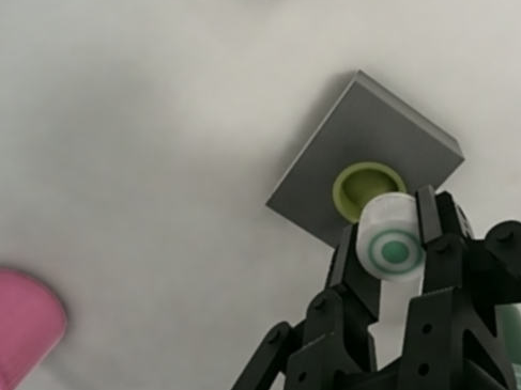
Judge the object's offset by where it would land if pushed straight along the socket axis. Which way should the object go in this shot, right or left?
It should go left.

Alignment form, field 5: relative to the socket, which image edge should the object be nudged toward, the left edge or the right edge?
Left edge

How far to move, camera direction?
7.4 mm away from the camera.

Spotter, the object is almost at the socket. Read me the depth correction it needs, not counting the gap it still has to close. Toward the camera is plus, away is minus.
-7.4 mm

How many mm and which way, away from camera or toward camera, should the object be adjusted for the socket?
7.4 mm away from the camera.
